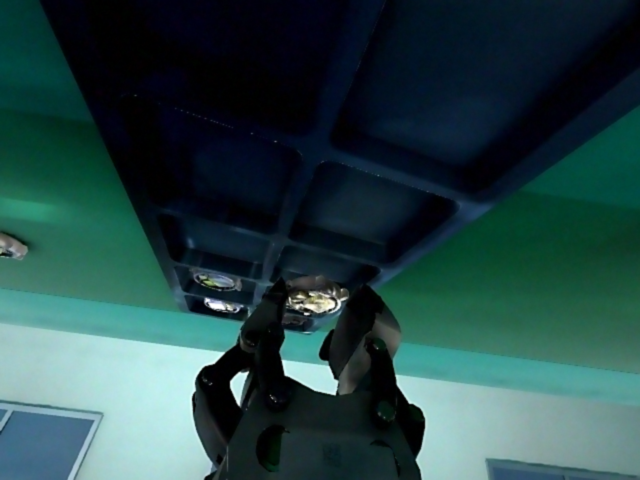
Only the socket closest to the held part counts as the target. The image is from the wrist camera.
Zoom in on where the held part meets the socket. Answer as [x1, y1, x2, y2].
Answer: [220, 190, 410, 380]
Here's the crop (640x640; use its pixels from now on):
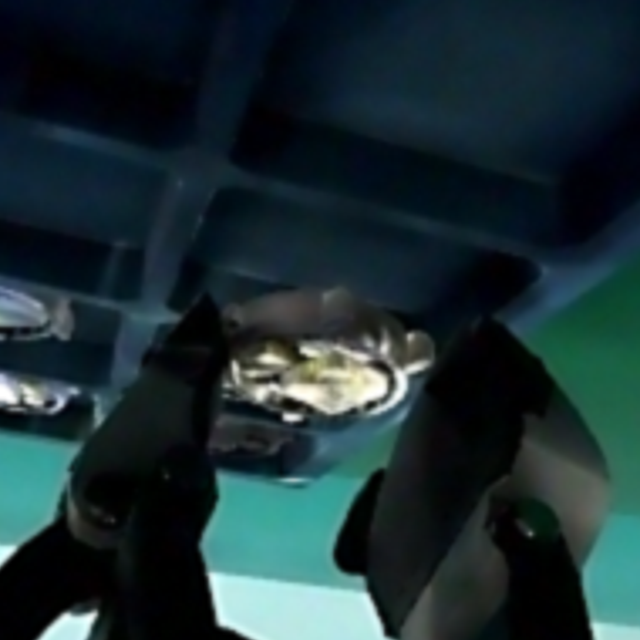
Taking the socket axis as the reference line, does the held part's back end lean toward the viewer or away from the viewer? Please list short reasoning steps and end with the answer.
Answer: Leading end at (318, 334)
10 mm back along its center line: (313, 381)
If it were straight, that would be at (313, 383)
The difference has a component of 2.1 px toward the viewer
At about 1.74 px/mm, that's 2.1 / 1.74 = 1.2 mm
Its back end leans asin(1.2 / 10) = 7° that way, so its leading end points away from the viewer
=> toward
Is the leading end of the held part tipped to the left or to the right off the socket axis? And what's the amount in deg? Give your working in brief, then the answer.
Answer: Leading end at (318, 334)
10 mm back along its center line: (313, 381)
If it were straight, that would be at (313, 383)
The difference has a component of 0.2 px to the right
At about 5.22 px/mm, that's 0.2 / 5.22 = 0.0 mm
Its back end leans asin(0.0 / 10) = 0° that way
=> 0°
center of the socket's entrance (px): (337, 290)
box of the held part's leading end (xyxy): [228, 285, 410, 376]
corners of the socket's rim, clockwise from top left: (216, 181), (552, 265), (423, 368), (162, 311)
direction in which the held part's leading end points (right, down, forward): [0.09, -0.77, 0.63]
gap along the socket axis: 9.7 mm
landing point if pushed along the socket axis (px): (324, 290)
